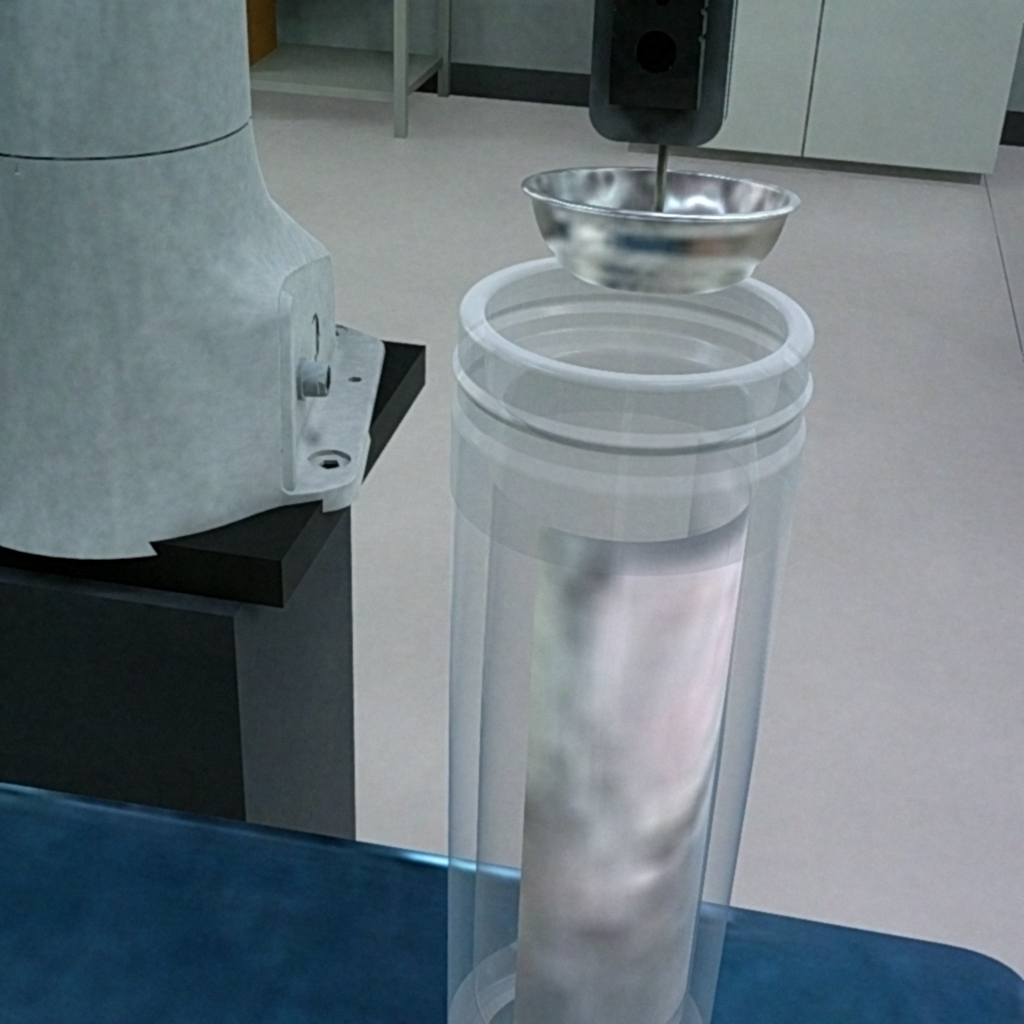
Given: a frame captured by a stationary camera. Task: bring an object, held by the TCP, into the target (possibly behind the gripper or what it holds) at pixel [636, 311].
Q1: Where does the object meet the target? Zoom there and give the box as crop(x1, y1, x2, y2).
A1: crop(390, 0, 930, 540)
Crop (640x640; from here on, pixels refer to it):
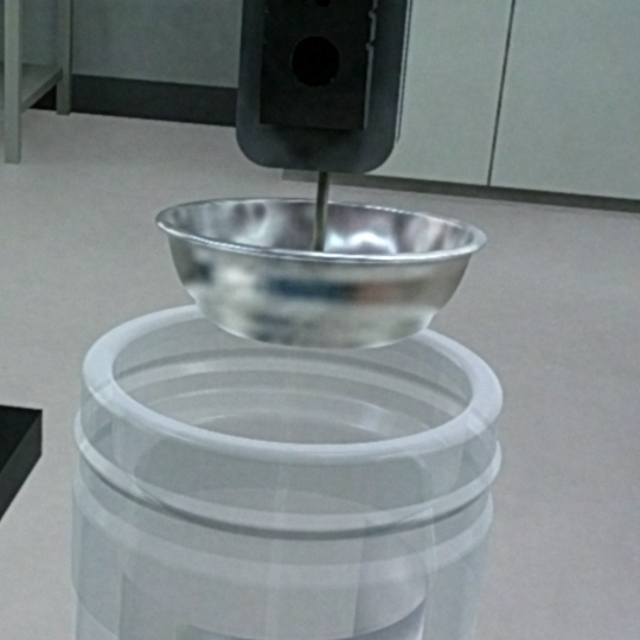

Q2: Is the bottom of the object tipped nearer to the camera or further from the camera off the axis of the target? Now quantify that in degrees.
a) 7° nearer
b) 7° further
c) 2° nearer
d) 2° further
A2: a

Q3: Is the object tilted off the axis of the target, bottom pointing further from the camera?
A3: no

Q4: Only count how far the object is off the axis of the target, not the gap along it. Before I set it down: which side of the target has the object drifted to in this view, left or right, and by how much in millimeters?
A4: Right, 2.4 millimeters

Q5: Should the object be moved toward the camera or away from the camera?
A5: toward the camera

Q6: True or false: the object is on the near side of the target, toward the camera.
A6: False

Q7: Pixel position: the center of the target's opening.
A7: (291, 368)

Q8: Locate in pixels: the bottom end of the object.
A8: (311, 326)

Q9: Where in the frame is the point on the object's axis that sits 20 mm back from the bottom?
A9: (323, 187)

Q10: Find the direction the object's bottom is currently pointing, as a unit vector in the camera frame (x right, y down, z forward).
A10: [-0.05, 0.93, 0.37]

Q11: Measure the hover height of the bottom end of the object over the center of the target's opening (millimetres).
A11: 6.0 mm

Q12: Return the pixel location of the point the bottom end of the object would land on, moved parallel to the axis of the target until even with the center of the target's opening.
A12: (308, 364)

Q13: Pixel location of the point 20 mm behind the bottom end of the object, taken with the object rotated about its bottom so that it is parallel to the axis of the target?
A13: (324, 191)
